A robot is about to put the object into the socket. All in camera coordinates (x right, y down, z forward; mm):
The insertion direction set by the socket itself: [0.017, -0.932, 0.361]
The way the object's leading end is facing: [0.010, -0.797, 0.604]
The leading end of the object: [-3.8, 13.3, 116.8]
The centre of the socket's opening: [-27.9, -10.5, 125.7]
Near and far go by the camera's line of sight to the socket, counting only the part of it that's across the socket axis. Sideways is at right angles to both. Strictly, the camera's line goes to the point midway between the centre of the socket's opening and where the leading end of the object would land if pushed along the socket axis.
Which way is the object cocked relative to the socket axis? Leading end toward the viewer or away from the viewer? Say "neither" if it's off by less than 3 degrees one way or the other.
away
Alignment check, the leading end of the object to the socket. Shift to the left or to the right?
left
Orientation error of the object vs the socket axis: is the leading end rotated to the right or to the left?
right
